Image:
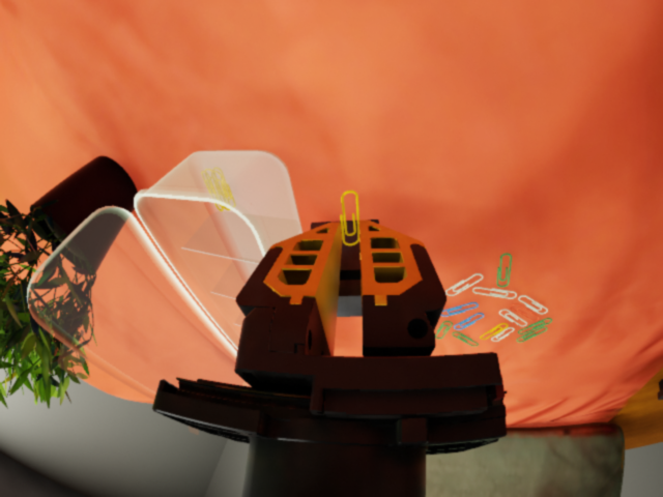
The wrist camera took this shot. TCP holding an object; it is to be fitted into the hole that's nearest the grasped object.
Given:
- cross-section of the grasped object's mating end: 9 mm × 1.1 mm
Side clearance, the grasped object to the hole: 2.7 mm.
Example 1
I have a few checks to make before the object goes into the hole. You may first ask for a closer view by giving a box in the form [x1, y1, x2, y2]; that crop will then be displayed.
[300, 190, 410, 300]
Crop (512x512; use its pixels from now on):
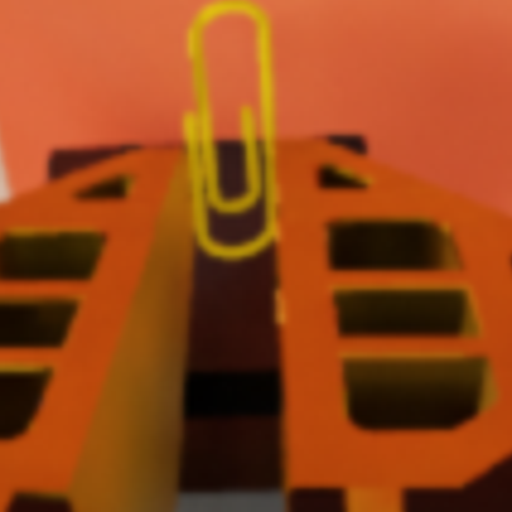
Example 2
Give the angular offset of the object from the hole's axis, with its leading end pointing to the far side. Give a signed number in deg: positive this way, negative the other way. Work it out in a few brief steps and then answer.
Leading end at (240, 255)
30 mm back along its center line: (220, 43)
If it were straight, that would be at (217, 39)
The difference has a component of 3.5 px to the near side
At about 6.59 px/mm, that's 3.5 / 6.59 = 0.5 mm
Its tail end leans asin(0.5 / 30) = 1° that way, so its leading end points to the far side
So: 1
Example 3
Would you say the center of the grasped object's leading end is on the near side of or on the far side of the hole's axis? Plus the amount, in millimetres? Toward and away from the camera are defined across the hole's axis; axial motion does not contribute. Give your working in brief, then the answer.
Leading end at (240, 255), hole at (232, 393)
Gap along the axis ≈ 11.9 mm
Pushed straight in, it lands at (247, 325)
Its miss has a component of 66.3 px to the far side
Scale that way ≈ 6.9 px/mm
Offset = 66.3 / 6.9 = 9.6 mm
So: Far side, 9.6 mm
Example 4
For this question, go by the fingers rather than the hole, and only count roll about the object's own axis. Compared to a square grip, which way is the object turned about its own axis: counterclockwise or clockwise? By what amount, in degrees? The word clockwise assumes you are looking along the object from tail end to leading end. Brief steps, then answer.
Across its leading end, its midline runs from (210, 261) to (269, 249)
Square in the fingers, that would run from (210, 255) to (269, 255)
So it's rolled about 13° counterclockwise
So: Counterclockwise, 13°
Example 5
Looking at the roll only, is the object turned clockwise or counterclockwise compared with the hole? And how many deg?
Counterclockwise, 12°
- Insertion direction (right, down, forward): [0.12, 0.67, 0.73]
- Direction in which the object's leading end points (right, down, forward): [0.11, 0.66, 0.75]
